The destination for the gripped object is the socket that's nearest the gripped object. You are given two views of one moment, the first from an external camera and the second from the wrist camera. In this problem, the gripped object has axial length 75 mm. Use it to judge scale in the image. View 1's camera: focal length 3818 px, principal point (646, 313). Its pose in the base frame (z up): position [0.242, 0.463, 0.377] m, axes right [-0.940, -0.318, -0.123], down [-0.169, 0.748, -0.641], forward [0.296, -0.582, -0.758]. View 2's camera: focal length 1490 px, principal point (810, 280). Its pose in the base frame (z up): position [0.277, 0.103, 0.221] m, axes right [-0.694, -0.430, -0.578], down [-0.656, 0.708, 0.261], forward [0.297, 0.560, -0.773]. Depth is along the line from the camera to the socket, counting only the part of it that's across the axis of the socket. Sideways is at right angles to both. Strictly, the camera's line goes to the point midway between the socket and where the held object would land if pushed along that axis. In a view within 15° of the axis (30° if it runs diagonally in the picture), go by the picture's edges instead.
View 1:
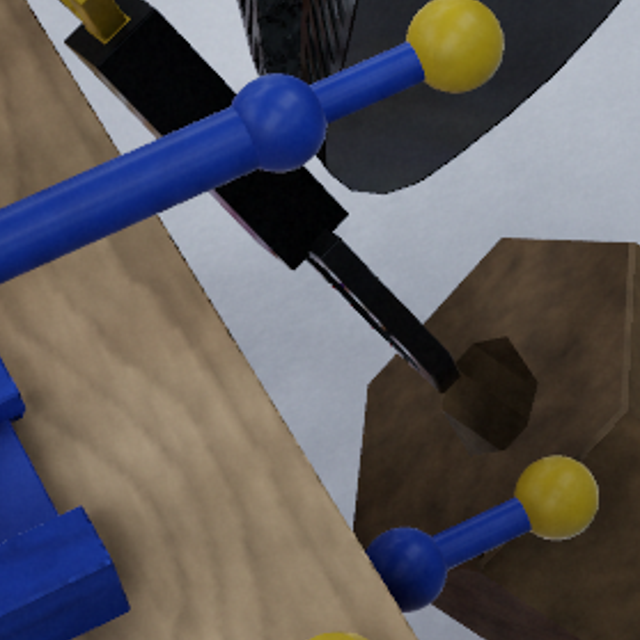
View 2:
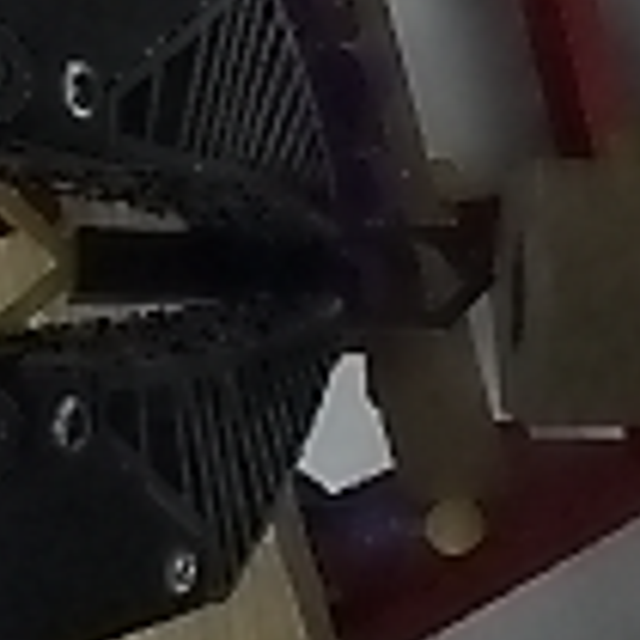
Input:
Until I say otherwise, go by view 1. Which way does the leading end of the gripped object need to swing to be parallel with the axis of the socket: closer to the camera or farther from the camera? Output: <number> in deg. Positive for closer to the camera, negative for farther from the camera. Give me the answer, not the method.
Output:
1
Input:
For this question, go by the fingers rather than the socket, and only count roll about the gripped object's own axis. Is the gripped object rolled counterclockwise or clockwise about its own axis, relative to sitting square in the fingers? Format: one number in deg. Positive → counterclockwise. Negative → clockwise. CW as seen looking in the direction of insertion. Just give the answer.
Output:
11
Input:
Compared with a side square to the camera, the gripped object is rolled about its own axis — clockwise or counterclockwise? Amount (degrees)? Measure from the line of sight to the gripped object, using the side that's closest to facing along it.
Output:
4° counterclockwise
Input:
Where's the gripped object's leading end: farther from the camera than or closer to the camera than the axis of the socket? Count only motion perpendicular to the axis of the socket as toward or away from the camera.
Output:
Farther
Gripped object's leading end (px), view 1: (451, 384)
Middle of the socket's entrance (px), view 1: (488, 395)
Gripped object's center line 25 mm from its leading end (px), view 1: (306, 231)
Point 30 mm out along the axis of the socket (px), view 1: (281, 248)
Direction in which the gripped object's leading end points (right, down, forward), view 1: [0.55, 0.62, 0.57]
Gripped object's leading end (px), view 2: (493, 280)
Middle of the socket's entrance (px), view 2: (517, 292)
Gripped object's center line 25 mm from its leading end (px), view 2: (321, 274)
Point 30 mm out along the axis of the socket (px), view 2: (303, 289)
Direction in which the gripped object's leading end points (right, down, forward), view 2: [0.85, 0.03, 0.53]
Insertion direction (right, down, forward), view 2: [0.92, 0.02, 0.39]
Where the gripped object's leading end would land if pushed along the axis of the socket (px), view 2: (515, 280)
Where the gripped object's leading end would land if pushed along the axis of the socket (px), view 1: (473, 399)
